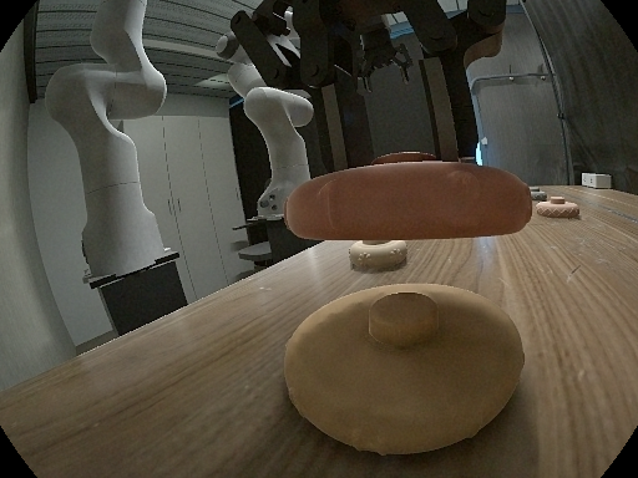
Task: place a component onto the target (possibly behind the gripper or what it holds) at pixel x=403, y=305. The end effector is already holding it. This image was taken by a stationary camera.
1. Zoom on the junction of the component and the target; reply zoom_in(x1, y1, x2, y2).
zoom_in(210, 90, 570, 450)
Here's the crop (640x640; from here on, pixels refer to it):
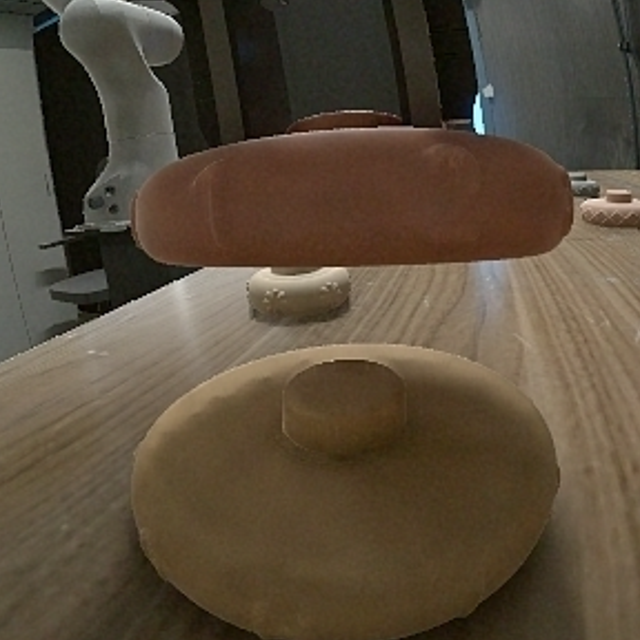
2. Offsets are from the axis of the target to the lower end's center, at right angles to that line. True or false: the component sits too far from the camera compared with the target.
True
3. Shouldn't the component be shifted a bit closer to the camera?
Yes
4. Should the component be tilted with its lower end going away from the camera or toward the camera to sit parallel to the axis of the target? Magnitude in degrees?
Away, 10°
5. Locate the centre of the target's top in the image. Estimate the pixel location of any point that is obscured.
(343, 383)
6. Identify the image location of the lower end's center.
(354, 254)
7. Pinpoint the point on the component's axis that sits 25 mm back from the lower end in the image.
(346, 132)
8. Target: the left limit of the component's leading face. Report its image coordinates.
(166, 260)
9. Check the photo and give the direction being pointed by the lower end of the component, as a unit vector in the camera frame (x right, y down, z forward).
[0.04, 1.00, 0.05]
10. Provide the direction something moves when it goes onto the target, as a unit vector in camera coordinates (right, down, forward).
[0.15, 0.97, 0.20]
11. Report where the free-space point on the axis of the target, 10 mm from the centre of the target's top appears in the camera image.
(342, 338)
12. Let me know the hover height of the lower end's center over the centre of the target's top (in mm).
25.1 mm
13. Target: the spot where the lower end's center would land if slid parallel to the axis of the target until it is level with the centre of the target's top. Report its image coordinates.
(359, 367)
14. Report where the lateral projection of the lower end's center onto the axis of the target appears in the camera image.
(337, 264)
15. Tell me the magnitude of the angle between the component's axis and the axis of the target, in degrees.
11°
